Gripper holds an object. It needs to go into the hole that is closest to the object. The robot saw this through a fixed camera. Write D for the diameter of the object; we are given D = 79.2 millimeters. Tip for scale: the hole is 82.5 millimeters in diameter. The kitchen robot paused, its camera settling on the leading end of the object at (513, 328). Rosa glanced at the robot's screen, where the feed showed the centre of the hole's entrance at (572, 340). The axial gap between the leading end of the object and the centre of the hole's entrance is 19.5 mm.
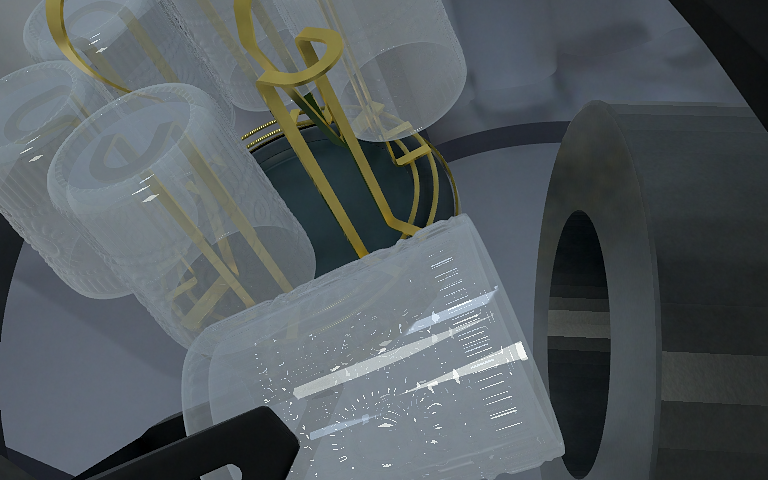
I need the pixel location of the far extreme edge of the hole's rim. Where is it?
(547, 338)
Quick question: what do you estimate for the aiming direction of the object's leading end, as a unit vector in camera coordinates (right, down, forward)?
[0.92, -0.37, -0.08]
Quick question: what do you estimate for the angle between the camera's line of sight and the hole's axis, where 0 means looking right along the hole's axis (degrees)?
77°
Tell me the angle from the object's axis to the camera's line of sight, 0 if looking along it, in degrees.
87°
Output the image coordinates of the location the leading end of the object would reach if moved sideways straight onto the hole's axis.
(510, 337)
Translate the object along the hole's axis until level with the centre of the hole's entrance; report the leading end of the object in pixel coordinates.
(576, 331)
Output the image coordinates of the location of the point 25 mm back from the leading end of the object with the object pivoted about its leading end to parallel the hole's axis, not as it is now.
(432, 325)
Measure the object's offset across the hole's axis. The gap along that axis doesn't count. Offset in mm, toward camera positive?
6 mm
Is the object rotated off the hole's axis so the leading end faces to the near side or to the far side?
near side
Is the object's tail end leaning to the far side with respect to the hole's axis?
yes
